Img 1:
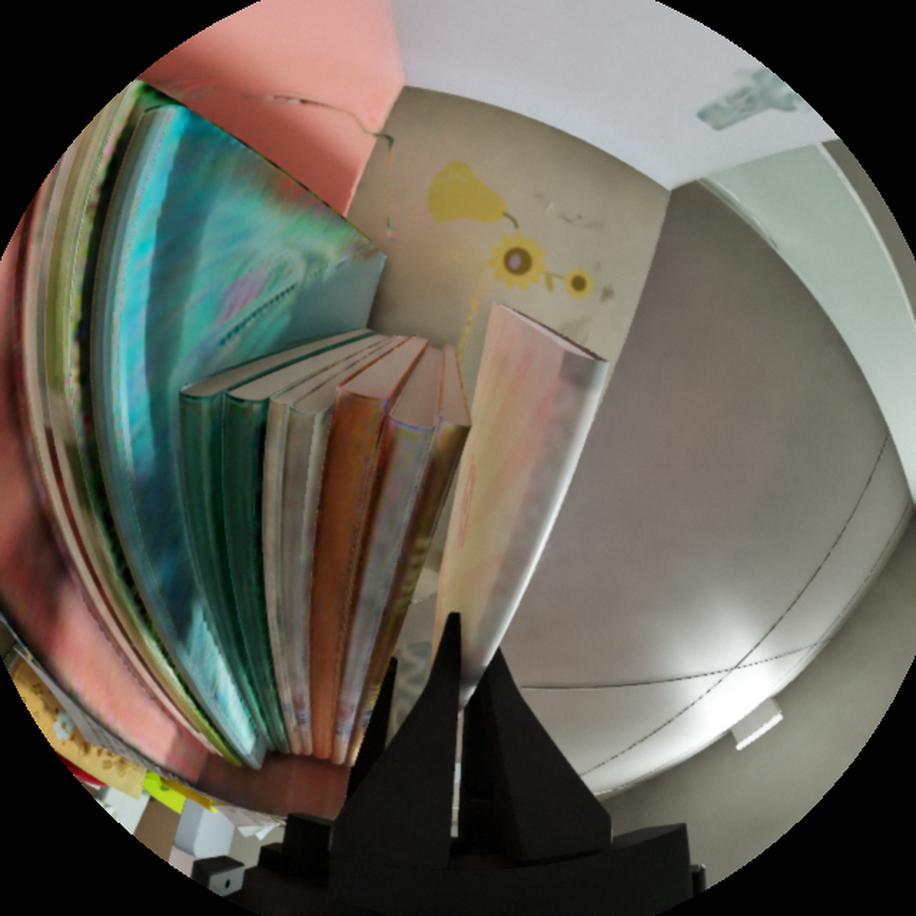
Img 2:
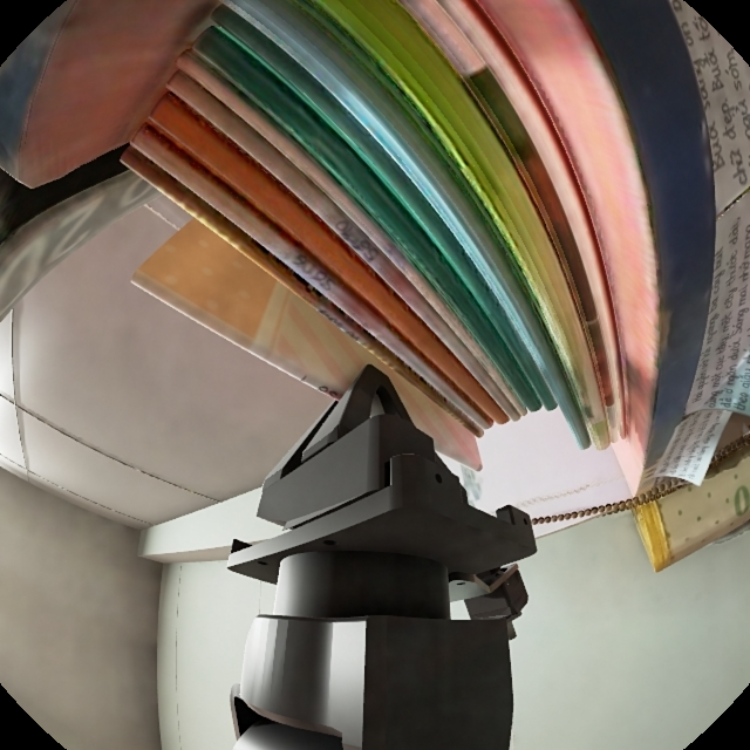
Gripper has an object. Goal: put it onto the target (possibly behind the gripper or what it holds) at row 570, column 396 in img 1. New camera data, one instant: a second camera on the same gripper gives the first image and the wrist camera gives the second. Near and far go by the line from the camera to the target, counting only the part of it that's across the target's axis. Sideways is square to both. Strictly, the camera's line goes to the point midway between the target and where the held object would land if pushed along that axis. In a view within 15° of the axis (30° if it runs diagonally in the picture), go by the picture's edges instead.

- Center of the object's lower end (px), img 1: (456, 547)
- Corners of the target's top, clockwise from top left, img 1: (456, 344), (478, 427), (353, 767), (381, 596)
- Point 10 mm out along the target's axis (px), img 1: (415, 575)
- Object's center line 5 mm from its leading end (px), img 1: (466, 548)
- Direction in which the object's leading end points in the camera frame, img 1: [-0.99, -0.16, -0.05]
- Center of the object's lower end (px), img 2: (355, 304)
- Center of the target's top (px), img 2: (355, 250)
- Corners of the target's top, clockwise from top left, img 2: (117, 162), (248, 104), (431, 288), (475, 439)
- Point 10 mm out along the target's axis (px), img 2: (342, 260)
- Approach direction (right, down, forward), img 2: [0.78, -0.44, -0.45]
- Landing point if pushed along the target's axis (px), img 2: (385, 283)
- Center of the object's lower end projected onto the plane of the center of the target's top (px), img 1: (407, 535)

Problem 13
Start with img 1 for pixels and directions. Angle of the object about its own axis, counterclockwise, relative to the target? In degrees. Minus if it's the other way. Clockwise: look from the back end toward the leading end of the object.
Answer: 5

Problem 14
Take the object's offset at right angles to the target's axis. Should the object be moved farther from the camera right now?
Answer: Yes

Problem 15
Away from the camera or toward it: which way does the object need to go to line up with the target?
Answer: away

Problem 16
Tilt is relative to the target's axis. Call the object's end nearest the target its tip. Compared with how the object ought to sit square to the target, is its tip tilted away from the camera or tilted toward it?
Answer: Away from the camera

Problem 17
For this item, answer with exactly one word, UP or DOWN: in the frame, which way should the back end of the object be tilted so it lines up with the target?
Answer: DOWN

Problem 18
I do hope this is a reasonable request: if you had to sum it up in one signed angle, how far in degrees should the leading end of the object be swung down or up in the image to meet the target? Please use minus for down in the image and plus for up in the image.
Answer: +4°

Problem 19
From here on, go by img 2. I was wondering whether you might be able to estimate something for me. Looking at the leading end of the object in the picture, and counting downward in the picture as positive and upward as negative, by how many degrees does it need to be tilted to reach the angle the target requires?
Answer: +9°
